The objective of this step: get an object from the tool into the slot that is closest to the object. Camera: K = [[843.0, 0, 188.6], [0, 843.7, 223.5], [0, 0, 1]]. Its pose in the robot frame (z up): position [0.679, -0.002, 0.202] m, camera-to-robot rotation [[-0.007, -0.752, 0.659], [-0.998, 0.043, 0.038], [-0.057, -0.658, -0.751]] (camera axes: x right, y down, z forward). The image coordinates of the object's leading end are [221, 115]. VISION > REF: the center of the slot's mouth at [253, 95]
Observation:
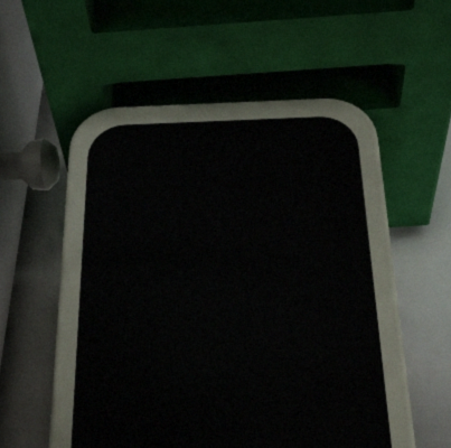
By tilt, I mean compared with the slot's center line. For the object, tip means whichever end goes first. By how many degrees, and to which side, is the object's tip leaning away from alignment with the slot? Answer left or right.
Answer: 2 degrees, right
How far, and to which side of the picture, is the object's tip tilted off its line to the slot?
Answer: 2° to the right
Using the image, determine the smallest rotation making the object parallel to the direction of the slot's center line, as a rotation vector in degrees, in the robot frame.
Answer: [0, 15, 1]
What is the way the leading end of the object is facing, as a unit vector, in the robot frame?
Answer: [0.97, -0.02, 0.25]
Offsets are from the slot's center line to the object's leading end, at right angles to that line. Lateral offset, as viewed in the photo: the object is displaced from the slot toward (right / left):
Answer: Left
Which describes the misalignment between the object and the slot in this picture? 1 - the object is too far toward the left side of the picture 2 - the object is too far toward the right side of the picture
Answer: 1
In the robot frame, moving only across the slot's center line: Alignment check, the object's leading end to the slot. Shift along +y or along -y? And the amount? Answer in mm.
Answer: -y, 8.4 mm
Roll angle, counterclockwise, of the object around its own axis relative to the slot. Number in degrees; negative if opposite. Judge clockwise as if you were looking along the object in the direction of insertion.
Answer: -1
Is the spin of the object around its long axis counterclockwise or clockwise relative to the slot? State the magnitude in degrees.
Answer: Clockwise, 1 deg
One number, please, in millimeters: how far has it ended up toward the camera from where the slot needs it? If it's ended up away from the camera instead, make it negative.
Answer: -1.2 mm
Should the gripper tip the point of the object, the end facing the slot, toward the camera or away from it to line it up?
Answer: Away from it
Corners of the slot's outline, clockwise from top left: [101, 83], [406, 62], [399, 107], [110, 126]
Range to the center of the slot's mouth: 22.3 cm
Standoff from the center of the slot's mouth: 5.5 mm
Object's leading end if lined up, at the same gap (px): [254, 109]
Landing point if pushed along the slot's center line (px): [220, 101]
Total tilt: 15 deg
